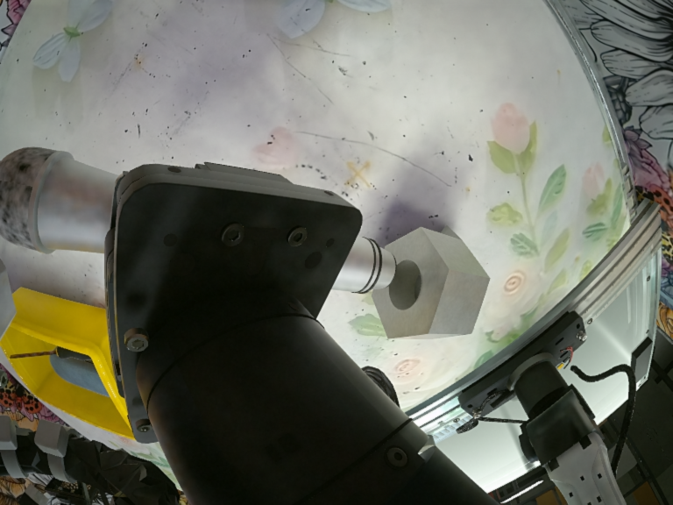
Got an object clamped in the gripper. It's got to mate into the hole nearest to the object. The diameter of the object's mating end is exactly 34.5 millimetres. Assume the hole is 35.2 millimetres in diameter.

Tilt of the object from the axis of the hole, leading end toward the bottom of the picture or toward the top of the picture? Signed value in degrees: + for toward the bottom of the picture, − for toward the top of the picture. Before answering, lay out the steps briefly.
Leading end at (384, 270)
50 mm back along its center line: (315, 256)
If it were straight, that would be at (313, 256)
The difference has a component of 0.7 px toward the top of the picture
At about 1.77 px/mm, that's 0.7 / 1.77 = 0.4 mm
Its tail end leans asin(0.4 / 50) = 0° that way
So: 0
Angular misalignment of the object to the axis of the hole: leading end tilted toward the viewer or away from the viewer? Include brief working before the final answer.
If it were straight, the object would be seen about 55° from end-on
It's seen about 52° from end-on
Its tail end leans 55 - 52 = 3° toward the viewer, so its leading end points away from the viewer
So: away
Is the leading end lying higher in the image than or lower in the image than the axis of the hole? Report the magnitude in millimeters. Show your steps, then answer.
Leading end at (384, 270), hole at (404, 284)
Gap along the axis ≈ 20.5 mm
Pushed straight in, it lands at (408, 274)
Its miss has a component of 11.1 px toward the top of the picture
Scale that way ≈ 1.45 px/mm
Offset = 11.1 / 1.45 = 7.7 mm
So: higher, 7.7 mm
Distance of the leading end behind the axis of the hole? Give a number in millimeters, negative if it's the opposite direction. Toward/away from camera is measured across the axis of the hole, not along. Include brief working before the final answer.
Leading end at (384, 270), hole at (404, 284)
Gap along the axis ≈ 20.5 mm
Pushed straight in, it lands at (408, 274)
Its miss has a component of 2.6 px toward the viewer
Scale that way ≈ 0.92 px/mm
Offset = 2.6 / 0.92 = 2.8 mm
So: -2.8
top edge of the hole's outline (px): (408, 259)
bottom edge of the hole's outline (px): (399, 309)
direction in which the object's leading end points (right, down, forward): [0.86, 0.18, 0.48]
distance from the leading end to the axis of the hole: 8.1 mm
